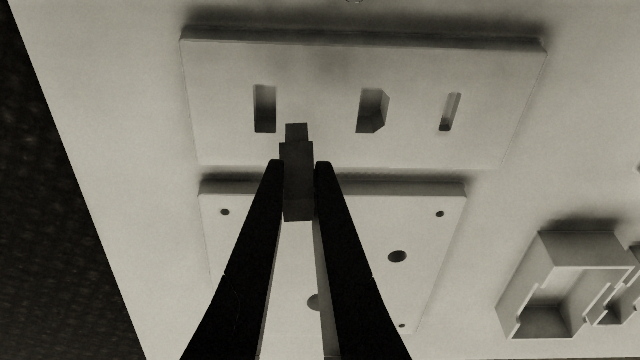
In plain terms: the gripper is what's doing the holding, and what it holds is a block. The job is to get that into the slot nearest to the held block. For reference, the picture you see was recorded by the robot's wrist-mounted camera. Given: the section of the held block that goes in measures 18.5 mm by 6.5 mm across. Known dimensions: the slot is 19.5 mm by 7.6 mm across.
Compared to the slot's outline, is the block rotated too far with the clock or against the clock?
against

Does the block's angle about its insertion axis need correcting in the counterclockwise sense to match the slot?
No.

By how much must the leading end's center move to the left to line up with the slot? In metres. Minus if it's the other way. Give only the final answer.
0.0111

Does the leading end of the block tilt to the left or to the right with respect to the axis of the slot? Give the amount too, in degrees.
0 deg

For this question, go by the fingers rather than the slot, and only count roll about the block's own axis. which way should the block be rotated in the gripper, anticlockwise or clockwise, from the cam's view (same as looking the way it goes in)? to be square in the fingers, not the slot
clockwise

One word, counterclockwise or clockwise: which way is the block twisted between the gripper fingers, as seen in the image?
counterclockwise

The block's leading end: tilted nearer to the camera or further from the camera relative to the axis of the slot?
Nearer

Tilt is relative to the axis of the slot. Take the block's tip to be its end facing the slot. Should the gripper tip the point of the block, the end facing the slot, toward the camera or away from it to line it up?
Away from it

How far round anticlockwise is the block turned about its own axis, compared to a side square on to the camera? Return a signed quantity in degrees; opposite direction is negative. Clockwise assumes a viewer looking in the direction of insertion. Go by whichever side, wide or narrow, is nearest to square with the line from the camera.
4

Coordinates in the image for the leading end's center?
[298, 145]

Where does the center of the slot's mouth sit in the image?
[265, 109]

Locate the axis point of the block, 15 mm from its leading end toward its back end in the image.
[298, 181]

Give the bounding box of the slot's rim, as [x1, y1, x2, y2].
[252, 84, 276, 133]

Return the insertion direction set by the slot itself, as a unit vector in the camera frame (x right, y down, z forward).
[-0.05, -0.68, 0.74]

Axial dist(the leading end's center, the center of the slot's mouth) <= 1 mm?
No

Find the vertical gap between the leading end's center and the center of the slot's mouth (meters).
0.0196 m

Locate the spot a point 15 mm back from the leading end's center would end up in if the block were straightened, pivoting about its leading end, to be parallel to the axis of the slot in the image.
[299, 177]

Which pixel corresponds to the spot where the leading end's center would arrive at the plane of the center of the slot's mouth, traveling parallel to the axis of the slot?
[297, 109]
